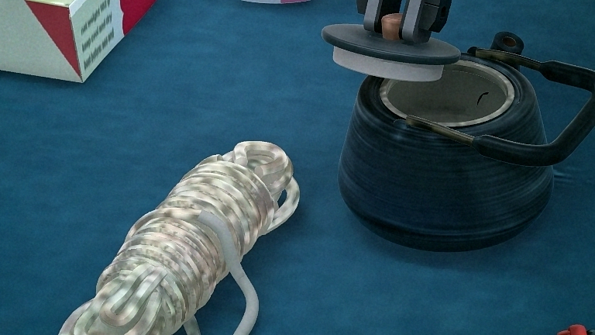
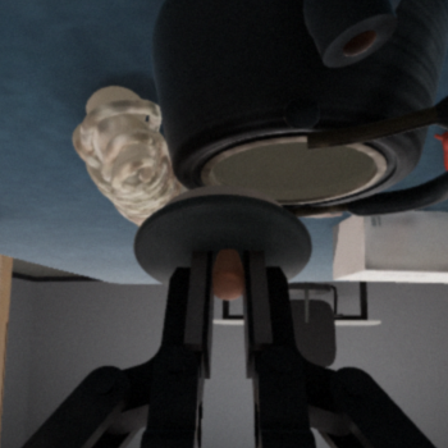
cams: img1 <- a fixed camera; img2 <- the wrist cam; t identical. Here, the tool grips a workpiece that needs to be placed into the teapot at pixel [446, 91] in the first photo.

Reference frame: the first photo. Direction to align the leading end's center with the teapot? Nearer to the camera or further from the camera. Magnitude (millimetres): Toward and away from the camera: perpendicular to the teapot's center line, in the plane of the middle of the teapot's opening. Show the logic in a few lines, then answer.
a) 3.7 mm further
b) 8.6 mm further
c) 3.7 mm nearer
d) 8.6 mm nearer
The first photo: leading end at [386, 68], teapot at [446, 91]
The second photo: leading end at [222, 228], teapot at [290, 178]
Let g be the gap along the axis, d the offset away from the first photo's camera, and s the offset to the right in the first photo
s ≈ -26.5 mm
In the first photo it looks 9.5 mm out along the axis: 0.86 g + 0.5 d + 0.01 s = 9.5
In the second photo it looks 16.6 mm out along the axis: 0.94 g - 0.34 d - 0.1 s = 16.6
Solving: g = 13.5 mm, d = -3.7 mm
Answer: a
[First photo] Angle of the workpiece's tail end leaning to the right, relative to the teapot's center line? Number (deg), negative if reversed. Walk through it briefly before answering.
Leading end at [386, 68]
20 mm back along its center line: [394, 23]
If it were straight, that would be at [387, 27]
The difference has a component of 7.2 px to the right
At about 2.31 px/mm, that's 7.2 / 2.31 = 3.1 mm
Its tail end leans asin(3.1 / 20) = 9° that way, so its leading end points to the left
Answer: 9
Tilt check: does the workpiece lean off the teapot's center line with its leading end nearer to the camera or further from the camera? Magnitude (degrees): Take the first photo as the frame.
19° nearer
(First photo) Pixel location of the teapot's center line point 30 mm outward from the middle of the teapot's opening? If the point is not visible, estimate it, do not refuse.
[448, 31]
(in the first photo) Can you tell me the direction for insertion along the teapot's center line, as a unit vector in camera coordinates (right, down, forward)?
[0.01, 0.85, 0.53]
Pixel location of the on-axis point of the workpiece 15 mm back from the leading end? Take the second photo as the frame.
[222, 264]
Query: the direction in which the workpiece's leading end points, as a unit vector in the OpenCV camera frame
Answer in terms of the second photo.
[0.01, -0.88, 0.47]
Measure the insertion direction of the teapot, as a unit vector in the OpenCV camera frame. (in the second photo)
[0.01, -0.99, 0.12]
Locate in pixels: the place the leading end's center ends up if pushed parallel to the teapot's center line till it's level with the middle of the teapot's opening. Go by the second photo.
[223, 192]
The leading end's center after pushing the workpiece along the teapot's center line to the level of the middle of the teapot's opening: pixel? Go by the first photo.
[386, 94]
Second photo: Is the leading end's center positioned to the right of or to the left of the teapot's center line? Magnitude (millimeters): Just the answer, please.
23.3 mm left
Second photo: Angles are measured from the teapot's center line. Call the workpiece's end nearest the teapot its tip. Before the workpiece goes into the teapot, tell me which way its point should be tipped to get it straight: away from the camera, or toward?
Toward
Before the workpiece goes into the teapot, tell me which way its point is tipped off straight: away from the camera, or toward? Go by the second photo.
Away
